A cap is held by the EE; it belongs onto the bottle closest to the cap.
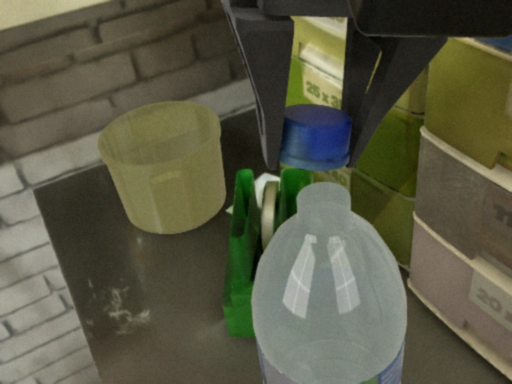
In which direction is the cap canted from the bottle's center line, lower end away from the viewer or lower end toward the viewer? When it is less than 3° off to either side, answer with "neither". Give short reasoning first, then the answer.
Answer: If it were straight, the cap would be seen about 56° from end-on
It's seen about 68° from end-on
Its top leans 68 - 56 = 12° away from the viewer, so its lower end points toward the viewer
=> toward

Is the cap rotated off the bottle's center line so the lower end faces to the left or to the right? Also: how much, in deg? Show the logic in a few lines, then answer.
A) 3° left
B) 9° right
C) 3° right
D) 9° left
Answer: Lower end at (310, 155)
20 mm back along its center line: (315, 114)
If it were straight, that would be at (308, 117)
The difference has a component of 7.1 px to the right
At about 2.26 px/mm, that's 7.1 / 2.26 = 3.1 mm
Its top leans asin(3.1 / 20) = 9° that way, so its lower end points to the left
=> D

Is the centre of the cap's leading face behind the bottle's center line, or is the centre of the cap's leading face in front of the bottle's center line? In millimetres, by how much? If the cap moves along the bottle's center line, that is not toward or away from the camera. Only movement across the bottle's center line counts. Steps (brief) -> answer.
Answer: Lower end at (310, 155), bottle at (323, 198)
Gap along the axis ≈ 22.9 mm
Pushed straight on, it lands at (313, 193)
Its miss has a component of 4.5 px away from the viewer
Scale that way ≈ 1.28 px/mm
Offset = 4.5 / 1.28 = 3.5 mm
=> behind, 3.5 mm
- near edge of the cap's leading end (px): (312, 170)
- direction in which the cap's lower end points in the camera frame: [-0.06, 0.90, 0.44]
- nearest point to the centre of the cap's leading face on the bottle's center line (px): (321, 159)
